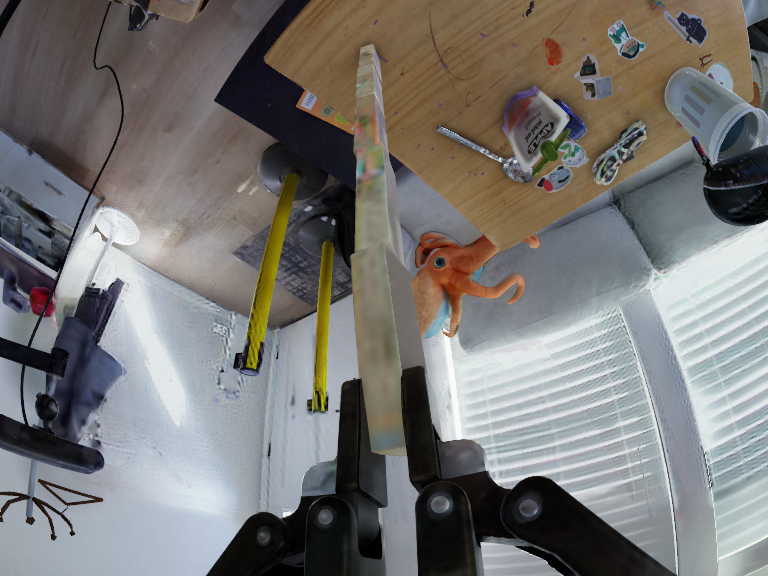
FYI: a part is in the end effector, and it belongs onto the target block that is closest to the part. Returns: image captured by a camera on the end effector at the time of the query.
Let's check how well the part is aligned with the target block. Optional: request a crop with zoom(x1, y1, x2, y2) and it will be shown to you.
zoom(210, 200, 540, 530)
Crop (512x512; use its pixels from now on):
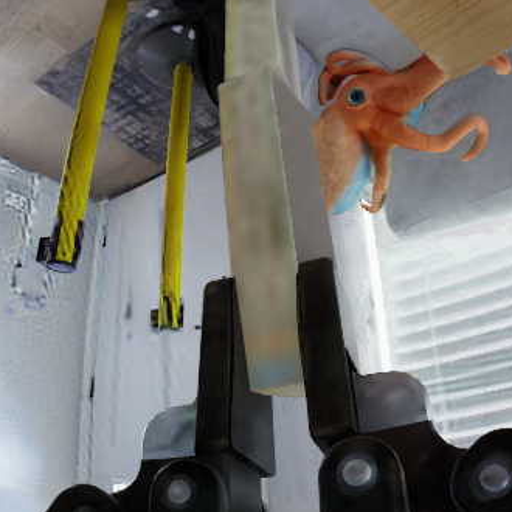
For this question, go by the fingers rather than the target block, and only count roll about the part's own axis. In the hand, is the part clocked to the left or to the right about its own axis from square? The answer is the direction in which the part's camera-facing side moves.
left
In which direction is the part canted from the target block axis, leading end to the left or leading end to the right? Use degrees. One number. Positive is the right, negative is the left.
-3.0
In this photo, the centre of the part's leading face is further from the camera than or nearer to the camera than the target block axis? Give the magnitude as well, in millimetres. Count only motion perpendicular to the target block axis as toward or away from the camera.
nearer, 2 mm
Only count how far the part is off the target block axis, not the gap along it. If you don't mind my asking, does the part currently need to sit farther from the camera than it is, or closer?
farther
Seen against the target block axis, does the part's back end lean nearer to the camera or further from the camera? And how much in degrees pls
further, 0.2°
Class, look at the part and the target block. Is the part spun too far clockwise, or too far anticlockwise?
anticlockwise
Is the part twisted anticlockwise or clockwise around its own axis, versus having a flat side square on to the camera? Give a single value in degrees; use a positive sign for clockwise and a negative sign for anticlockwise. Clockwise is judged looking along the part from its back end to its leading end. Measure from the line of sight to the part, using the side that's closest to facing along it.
-24.2
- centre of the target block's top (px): (266, 101)
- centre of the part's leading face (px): (265, 99)
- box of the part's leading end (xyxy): [216, 61, 310, 130]
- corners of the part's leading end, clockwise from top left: (216, 84), (268, 61), (310, 112), (263, 130)
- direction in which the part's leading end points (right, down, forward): [-0.10, -0.82, 0.57]
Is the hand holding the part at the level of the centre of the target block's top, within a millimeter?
yes
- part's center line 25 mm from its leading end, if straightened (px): (269, 180)
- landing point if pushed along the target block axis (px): (265, 96)
